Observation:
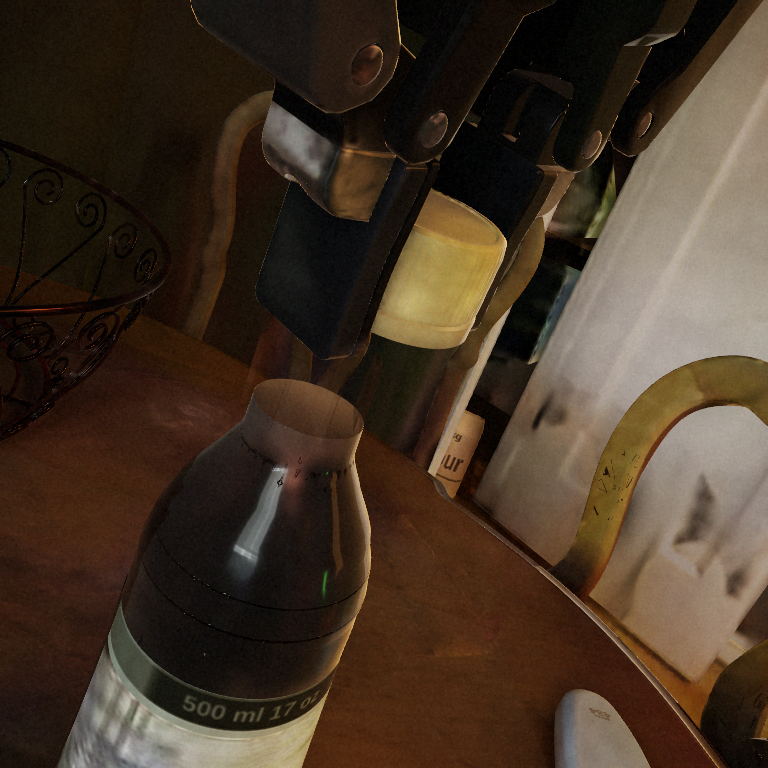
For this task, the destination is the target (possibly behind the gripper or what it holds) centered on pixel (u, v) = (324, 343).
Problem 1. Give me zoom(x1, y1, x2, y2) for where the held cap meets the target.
zoom(190, 80, 600, 490)
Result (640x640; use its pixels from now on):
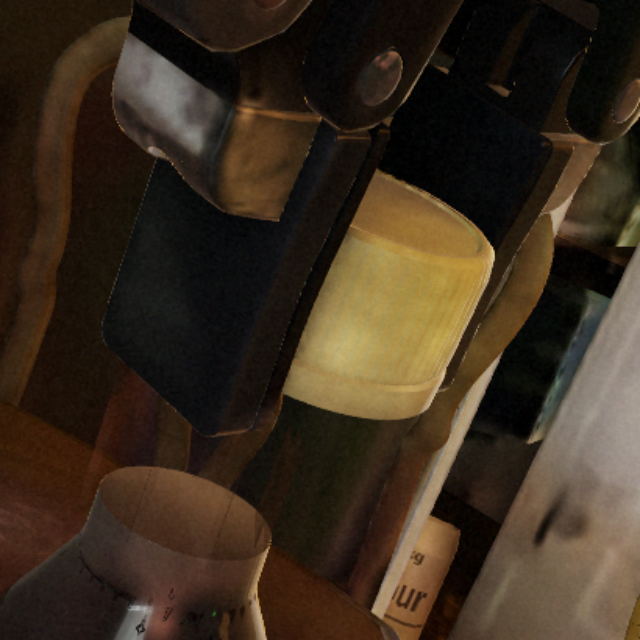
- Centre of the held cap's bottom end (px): (310, 346)
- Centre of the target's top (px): (209, 411)
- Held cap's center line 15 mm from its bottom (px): (354, 237)
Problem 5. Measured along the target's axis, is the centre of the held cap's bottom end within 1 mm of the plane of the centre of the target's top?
No
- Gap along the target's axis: 15 mm
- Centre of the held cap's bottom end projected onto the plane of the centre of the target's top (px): (269, 453)
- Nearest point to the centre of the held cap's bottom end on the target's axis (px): (246, 306)
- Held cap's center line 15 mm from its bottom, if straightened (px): (352, 234)
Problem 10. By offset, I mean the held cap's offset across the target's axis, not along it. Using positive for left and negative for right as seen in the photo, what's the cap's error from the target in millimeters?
-9 mm
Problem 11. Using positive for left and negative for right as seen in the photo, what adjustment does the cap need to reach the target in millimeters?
+9 mm
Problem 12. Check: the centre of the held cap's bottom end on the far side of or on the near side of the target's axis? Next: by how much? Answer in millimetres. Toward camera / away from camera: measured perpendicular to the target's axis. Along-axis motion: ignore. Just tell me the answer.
7 mm to the near side
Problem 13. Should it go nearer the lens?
No
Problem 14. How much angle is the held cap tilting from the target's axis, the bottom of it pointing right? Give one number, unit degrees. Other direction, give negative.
-1
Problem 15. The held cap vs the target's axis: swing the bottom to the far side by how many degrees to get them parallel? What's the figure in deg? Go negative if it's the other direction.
-5
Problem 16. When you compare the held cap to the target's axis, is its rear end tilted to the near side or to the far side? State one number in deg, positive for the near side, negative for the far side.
+5
